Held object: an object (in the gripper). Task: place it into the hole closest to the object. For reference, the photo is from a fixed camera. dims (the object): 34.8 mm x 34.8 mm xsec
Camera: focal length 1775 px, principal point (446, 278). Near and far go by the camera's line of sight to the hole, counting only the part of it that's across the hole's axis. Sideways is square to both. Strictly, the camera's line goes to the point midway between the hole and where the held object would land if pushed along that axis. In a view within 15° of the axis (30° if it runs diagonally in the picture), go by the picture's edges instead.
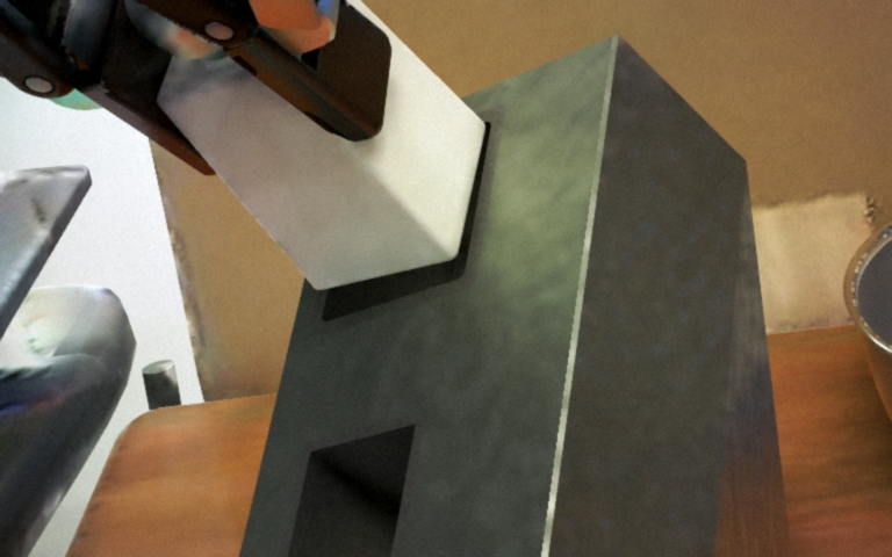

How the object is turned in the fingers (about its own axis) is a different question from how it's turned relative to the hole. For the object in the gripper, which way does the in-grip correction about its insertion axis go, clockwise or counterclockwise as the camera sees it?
clockwise

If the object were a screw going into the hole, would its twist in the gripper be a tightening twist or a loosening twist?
It would be a loosening twist of 2.9 degrees.

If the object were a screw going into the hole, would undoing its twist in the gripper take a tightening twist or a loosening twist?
It would take a tightening twist of 2.9 degrees.

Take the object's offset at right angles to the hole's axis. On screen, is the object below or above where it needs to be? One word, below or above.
above

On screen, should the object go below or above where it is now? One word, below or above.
below

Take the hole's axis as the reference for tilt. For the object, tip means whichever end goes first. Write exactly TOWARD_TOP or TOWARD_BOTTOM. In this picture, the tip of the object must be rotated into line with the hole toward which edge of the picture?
TOWARD_TOP

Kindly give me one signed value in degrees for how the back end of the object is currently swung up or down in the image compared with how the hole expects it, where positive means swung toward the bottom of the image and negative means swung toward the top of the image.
-6.9°

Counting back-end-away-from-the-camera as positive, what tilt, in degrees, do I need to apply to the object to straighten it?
3.2 degrees

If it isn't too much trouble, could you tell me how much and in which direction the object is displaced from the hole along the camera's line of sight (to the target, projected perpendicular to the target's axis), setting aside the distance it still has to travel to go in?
0.6 mm toward the camera
